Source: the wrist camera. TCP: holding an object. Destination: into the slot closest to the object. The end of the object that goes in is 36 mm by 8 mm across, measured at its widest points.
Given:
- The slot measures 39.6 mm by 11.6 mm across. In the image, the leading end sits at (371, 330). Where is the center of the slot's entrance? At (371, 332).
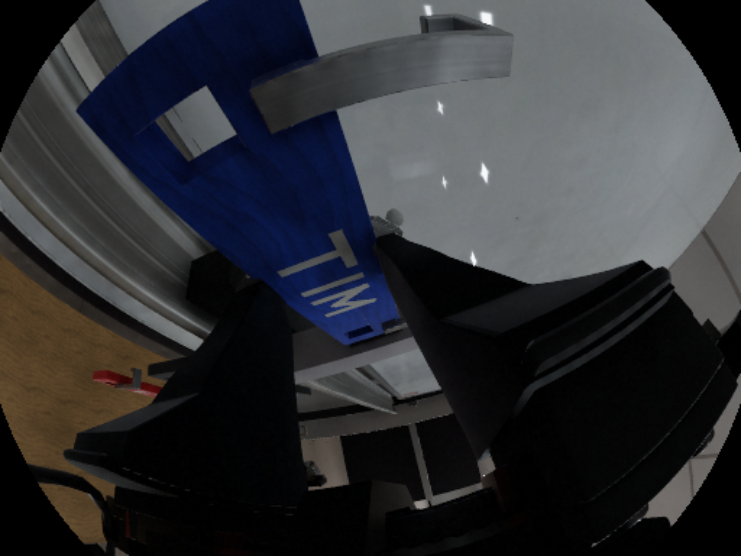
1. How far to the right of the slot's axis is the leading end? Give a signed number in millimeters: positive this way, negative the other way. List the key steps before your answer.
Leading end at (371, 330), slot at (371, 332)
Gap along the axis ≈ 19.3 mm
Pushed straight in, it lands at (377, 339)
Its miss has a component of 5.6 px right
Scale that way ≈ 1.46 px/mm
Offset = 5.6 / 1.46 = 3.8 mm
Answer: 3.8
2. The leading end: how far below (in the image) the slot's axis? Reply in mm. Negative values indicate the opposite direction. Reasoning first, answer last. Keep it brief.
Leading end at (371, 330), slot at (371, 332)
Gap along the axis ≈ 19.3 mm
Pushed straight in, it lands at (377, 339)
Its miss has a component of 6.9 px toward the bottom of the picture
Scale that way ≈ 1.41 px/mm
Offset = 6.9 / 1.41 = 4.9 mm
Answer: 4.9
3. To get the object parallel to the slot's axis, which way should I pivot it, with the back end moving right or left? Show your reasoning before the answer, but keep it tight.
Leading end at (371, 330)
50 mm back along its center line: (351, 304)
If it were straight, that would be at (348, 296)
The difference has a component of 3.4 px right
At about 2.22 px/mm, that's 3.4 / 2.22 = 1.5 mm
Its back end leans asin(1.5 / 50) = 2° that way, so its leading end points left
Answer: left
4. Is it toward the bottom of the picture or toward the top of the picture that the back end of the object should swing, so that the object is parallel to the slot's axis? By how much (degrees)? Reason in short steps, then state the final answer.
Leading end at (371, 330)
50 mm back along its center line: (351, 304)
If it were straight, that would be at (348, 296)
The difference has a component of 7.9 px toward the bottom of the picture
At about 2.1 px/mm, that's 7.9 / 2.1 = 3.8 mm
Its back end leans asin(3.8 / 50) = 4° that way, so its leading end points toward the top of the picture
Answer: 4° up
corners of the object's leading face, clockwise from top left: (342, 333), (397, 315), (401, 327), (345, 345)
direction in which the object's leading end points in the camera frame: [0.18, 0.41, 0.90]
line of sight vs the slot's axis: 21°
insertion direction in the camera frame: [0.21, 0.47, 0.86]
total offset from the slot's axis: 6.2 mm
